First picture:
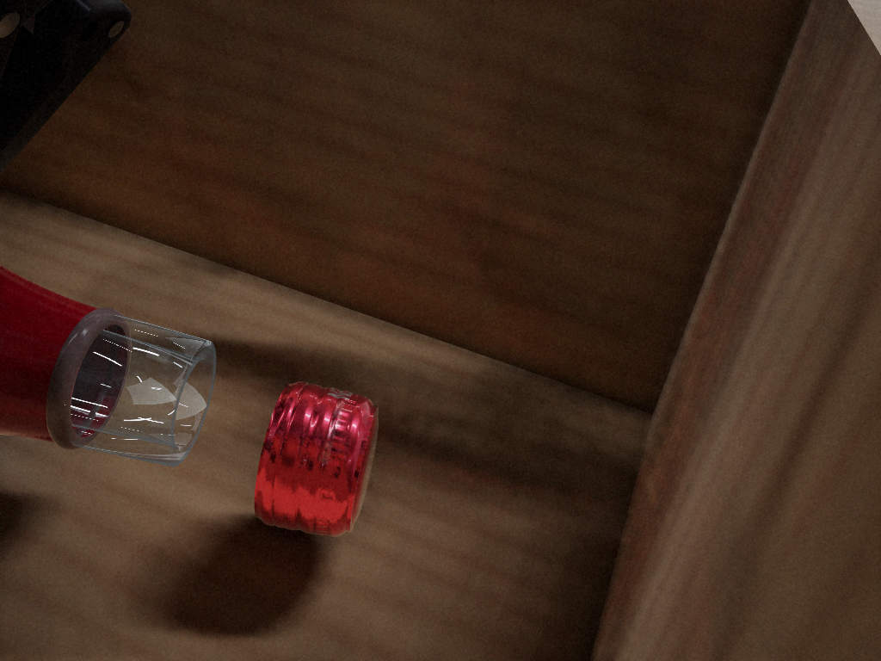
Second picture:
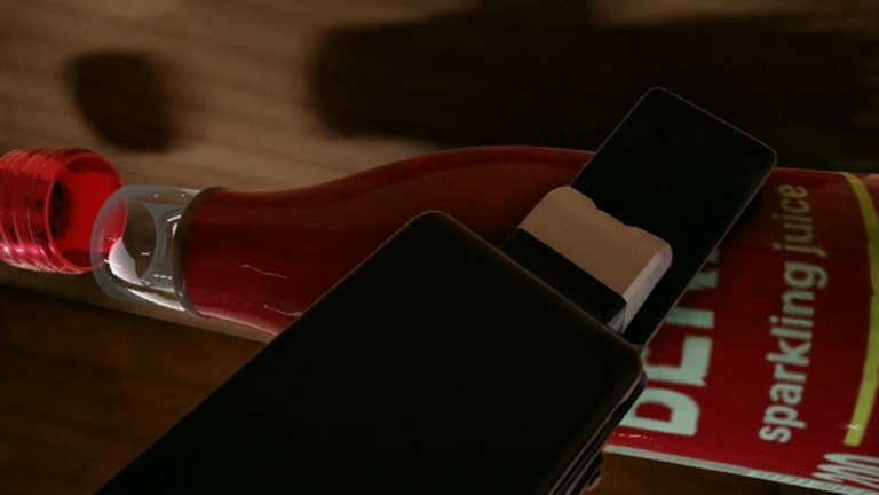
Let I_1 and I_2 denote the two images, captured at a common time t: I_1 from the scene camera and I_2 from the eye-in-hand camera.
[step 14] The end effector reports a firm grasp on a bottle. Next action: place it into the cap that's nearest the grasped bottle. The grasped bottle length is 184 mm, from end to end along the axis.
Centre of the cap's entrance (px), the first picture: x=275, y=450
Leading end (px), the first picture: x=192, y=403
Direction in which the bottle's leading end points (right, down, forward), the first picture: [0.97, 0.24, 0.00]
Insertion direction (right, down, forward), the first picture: [0.98, 0.20, -0.01]
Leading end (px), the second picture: x=131, y=242
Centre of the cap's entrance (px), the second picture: x=89, y=212
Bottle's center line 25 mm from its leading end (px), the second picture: x=239, y=256
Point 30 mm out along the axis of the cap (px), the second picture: x=211, y=220
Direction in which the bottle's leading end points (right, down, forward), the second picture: [-0.97, -0.11, 0.21]
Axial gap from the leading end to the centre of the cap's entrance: 0.016 m
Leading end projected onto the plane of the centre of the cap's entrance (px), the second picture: x=64, y=237
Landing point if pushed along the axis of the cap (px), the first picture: x=275, y=420
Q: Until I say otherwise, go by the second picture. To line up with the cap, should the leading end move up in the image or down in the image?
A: Up
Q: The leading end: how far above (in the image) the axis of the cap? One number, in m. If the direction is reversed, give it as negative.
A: -0.006
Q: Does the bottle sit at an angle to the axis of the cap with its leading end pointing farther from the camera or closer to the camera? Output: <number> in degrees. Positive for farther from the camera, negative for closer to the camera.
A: +1
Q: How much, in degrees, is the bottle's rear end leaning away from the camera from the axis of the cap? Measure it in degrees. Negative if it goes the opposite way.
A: -1
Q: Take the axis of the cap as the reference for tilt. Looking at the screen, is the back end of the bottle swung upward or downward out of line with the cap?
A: downward
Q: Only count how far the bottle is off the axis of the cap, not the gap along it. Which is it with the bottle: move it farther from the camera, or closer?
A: Move it farther from the camera, 7 mm.
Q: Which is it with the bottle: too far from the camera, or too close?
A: Too close to the camera, 7 mm.
